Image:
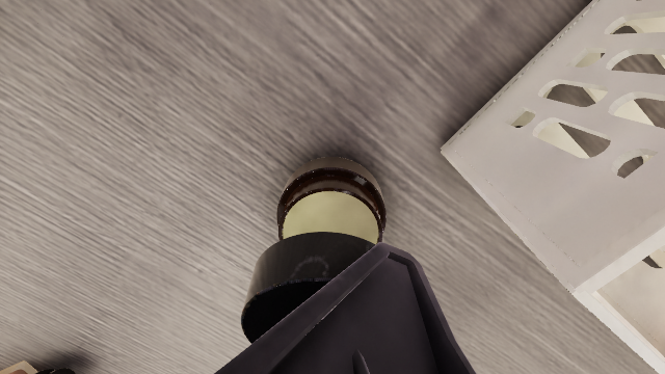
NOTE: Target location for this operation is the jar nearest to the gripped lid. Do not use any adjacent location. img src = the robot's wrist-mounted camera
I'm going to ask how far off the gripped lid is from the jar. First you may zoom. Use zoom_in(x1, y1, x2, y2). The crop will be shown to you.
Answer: zoom_in(210, 94, 490, 374)
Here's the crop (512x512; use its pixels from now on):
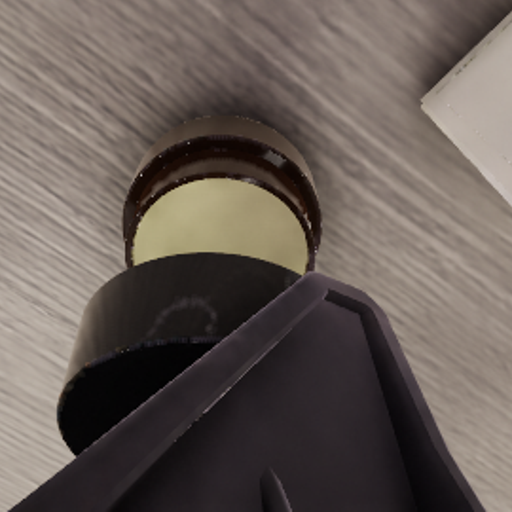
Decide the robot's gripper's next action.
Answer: Tilt the gripped lid's back end 15 degrees toward the camera, pivoting on its leading end. Then slide it straight on.
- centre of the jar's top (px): [219, 260]
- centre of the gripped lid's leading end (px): [214, 347]
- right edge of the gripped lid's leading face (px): [348, 355]
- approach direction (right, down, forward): [0.03, -0.38, 0.92]
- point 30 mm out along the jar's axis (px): [214, 354]
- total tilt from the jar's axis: 15 degrees
